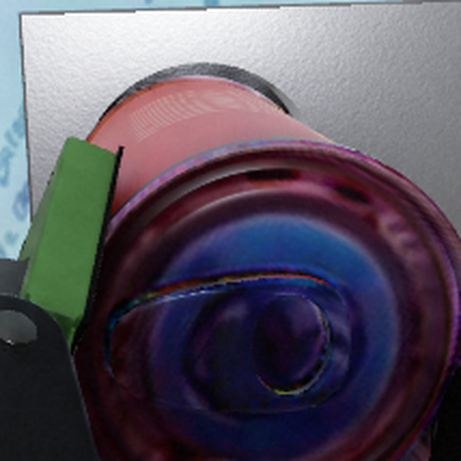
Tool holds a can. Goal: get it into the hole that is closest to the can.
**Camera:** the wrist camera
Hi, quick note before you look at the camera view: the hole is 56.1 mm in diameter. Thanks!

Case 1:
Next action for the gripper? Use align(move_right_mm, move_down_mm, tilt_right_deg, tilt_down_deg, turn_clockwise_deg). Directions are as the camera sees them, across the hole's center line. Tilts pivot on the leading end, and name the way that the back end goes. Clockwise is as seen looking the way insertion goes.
align(2.6, -1.7, -1, -2, 0)
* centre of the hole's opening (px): (202, 185)
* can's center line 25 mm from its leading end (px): (210, 225)
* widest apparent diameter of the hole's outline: 245 px
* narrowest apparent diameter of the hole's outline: 237 px
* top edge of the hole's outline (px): (202, 61)
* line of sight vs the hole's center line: 12°
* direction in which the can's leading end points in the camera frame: [-0.12, -0.17, 0.98]
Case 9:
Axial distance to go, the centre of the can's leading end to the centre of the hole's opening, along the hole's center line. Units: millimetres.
Hard to tell when looking along the axis: about 0 to 16 mm. A look from the side would help.
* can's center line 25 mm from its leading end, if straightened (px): (208, 221)
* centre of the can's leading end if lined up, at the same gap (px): (205, 189)
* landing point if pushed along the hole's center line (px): (191, 192)
